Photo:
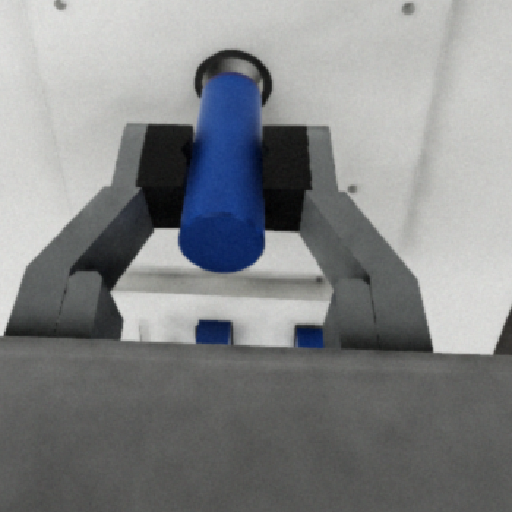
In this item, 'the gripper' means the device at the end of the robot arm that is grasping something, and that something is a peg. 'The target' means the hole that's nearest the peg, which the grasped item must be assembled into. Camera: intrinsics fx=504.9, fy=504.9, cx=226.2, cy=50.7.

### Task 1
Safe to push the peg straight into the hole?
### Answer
Yes. It's lined up and straight, so push it straight in.
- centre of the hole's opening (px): x=232, y=84
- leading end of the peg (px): x=231, y=96
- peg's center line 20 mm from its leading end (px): x=227, y=143
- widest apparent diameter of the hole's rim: 61 px
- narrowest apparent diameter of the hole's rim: 52 px
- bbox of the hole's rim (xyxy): [202, 57, 263, 109]
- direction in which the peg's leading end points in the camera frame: [0.05, -0.48, 0.88]
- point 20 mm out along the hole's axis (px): x=227, y=127
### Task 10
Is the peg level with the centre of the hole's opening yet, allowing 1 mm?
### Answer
no
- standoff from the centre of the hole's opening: 6 mm
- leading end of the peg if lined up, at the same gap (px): x=231, y=96
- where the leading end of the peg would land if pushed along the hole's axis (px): x=232, y=84
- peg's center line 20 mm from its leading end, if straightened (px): x=226, y=142
